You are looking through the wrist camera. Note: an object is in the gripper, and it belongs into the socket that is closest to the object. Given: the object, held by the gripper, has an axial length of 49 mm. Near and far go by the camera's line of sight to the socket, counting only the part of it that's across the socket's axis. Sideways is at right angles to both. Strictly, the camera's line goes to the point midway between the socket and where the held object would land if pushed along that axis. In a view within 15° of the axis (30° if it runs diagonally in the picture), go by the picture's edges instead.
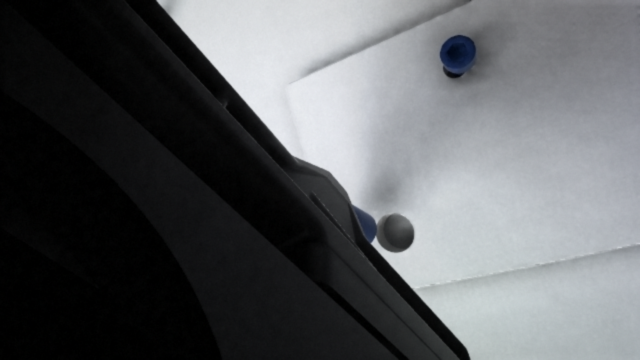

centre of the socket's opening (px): (394, 232)
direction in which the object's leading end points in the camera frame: [0.52, 0.32, 0.79]
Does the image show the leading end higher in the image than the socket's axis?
yes
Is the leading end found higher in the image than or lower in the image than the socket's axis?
higher
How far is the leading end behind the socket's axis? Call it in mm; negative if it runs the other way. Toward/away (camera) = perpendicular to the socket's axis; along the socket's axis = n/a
9
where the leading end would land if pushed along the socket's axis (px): (369, 227)
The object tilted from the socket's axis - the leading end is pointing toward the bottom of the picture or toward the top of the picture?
down
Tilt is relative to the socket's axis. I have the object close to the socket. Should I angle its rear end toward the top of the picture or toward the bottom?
Bottom
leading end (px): (359, 230)
